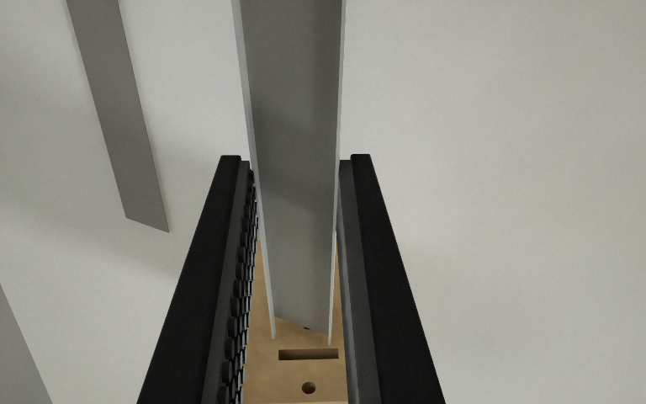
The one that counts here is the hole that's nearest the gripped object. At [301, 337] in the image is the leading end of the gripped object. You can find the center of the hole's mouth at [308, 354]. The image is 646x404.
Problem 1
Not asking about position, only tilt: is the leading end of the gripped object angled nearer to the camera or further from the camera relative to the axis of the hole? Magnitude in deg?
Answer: further, 13.7°

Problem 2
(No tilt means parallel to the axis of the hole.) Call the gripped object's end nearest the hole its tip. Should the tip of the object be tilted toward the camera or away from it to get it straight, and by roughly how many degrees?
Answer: Toward the camera, 13.7°

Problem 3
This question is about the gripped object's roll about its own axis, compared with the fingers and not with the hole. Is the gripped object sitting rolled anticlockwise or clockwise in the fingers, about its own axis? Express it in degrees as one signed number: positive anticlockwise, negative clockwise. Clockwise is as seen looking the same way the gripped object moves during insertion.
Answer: -7.9

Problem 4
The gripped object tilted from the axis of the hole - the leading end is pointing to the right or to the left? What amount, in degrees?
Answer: left, 0.4°

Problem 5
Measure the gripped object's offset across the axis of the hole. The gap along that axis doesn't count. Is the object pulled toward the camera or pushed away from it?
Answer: pushed

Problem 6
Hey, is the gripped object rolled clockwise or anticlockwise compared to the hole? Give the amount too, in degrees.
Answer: clockwise, 7.9°

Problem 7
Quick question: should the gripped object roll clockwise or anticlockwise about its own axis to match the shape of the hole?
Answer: anticlockwise
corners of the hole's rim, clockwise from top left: [278, 349], [338, 348], [339, 358], [278, 360]
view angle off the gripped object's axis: 28.8°
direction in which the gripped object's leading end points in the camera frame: [-0.01, 0.69, 0.72]
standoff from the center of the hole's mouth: 5 mm
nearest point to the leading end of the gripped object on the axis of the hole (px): [308, 344]
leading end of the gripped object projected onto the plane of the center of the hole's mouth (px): [302, 347]
